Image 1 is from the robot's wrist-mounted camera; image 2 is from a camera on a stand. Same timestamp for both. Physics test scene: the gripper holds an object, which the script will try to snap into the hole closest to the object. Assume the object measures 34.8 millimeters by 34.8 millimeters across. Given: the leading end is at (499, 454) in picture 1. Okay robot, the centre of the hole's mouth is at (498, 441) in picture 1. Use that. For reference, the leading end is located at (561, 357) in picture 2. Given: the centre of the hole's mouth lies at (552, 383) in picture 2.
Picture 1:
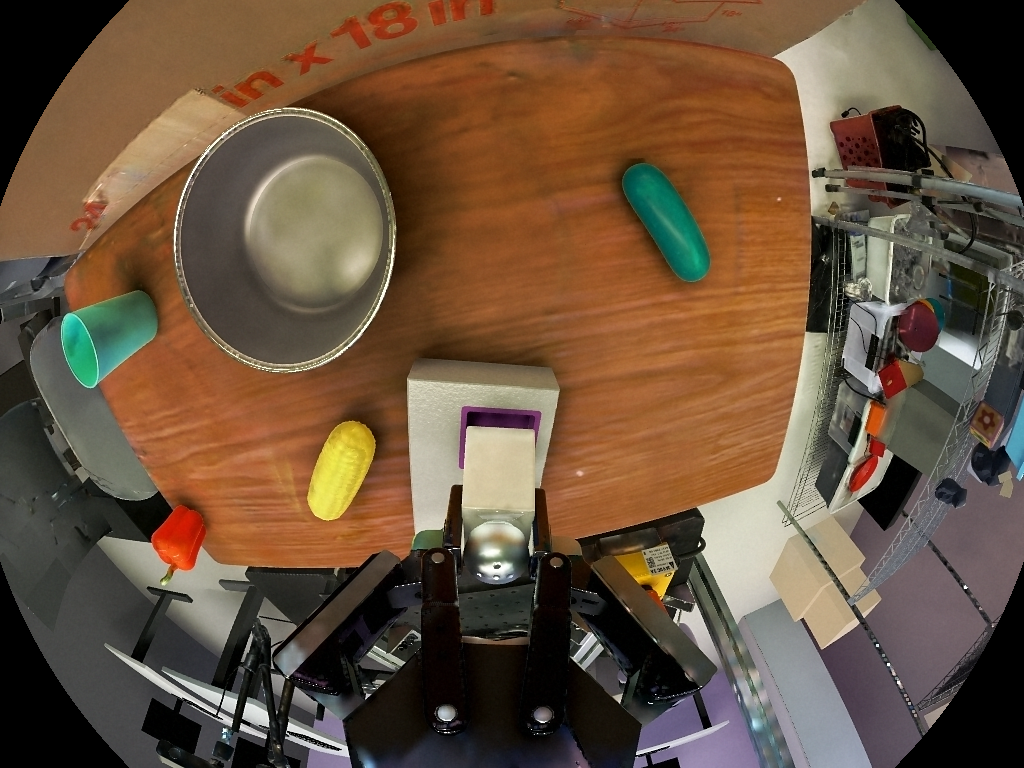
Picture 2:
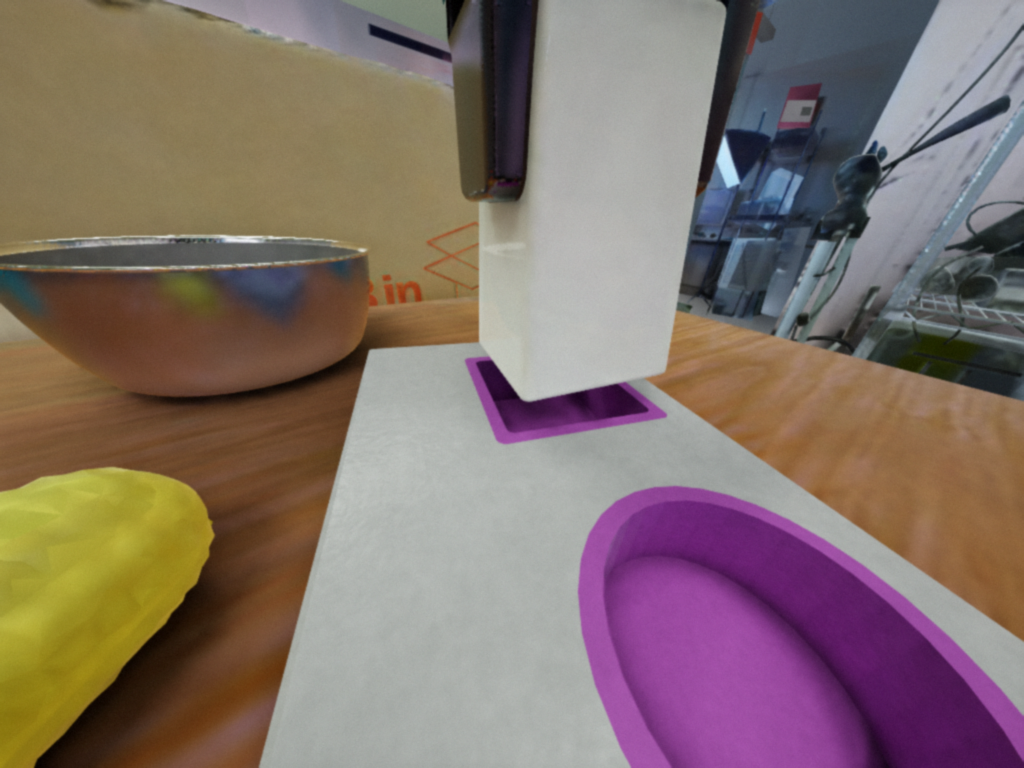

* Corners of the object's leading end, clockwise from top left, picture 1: (466, 424), (535, 428), (528, 480), (466, 477)
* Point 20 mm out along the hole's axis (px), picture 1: (499, 464)
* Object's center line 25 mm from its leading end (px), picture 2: (569, 249)
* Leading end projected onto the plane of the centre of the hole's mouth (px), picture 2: (557, 387)
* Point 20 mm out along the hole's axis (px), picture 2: (562, 311)

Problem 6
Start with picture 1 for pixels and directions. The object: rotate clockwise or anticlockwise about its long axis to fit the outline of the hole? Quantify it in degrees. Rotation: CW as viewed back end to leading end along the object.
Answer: 2.6 deg clockwise
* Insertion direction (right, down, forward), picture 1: [-0.07, -0.45, 0.89]

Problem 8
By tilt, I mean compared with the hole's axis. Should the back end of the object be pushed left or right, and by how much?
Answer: Right, 3.2°

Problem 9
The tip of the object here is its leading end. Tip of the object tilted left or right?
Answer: Right
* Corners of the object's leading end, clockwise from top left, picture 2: (477, 343), (583, 328), (668, 374), (523, 405)
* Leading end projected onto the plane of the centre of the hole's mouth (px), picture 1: (498, 444)

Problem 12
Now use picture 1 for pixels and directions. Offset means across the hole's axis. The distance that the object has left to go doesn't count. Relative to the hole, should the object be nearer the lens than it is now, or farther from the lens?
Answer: Nearer

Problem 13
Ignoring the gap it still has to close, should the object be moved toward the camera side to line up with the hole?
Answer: Yes

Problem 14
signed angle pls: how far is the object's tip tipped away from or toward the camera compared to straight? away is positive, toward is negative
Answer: +1.6°

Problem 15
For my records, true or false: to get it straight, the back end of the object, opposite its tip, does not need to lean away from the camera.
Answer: False
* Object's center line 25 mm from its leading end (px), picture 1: (498, 485)

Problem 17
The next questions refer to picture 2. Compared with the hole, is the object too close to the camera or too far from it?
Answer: Too close

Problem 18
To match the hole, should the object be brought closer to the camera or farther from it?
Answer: Farther
